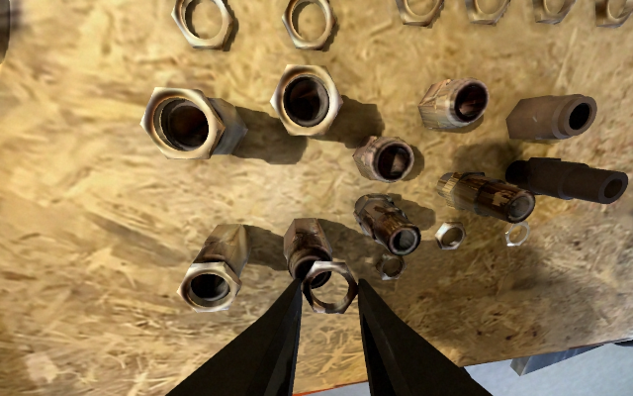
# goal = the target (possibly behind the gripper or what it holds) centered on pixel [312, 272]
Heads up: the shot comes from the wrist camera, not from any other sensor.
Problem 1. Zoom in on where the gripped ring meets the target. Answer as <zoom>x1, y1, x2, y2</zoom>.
<zoom>280, 220, 390, 330</zoom>
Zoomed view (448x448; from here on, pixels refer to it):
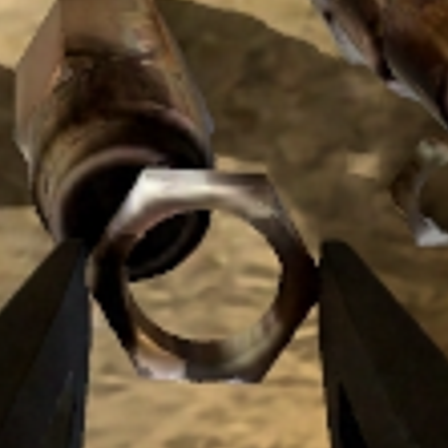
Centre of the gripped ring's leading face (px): [202, 268]
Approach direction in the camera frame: [-0.14, -0.29, 0.95]
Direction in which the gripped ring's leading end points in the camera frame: [0.06, -0.12, 0.99]
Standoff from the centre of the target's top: 6 mm
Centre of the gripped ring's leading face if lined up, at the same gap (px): [137, 246]
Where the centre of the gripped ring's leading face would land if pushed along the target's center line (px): [193, 235]
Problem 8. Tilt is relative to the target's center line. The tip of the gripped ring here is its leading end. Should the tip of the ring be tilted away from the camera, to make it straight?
No
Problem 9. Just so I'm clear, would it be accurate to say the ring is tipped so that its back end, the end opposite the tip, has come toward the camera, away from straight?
Yes
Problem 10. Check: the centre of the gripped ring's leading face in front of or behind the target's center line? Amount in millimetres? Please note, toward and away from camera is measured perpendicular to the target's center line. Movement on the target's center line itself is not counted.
Behind, 6 mm
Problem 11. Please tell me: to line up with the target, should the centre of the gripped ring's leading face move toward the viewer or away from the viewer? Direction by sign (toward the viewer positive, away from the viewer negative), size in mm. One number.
6
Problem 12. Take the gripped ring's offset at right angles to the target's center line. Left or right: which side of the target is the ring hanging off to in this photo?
right
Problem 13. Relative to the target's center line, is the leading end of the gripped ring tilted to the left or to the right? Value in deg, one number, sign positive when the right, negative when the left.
8.8
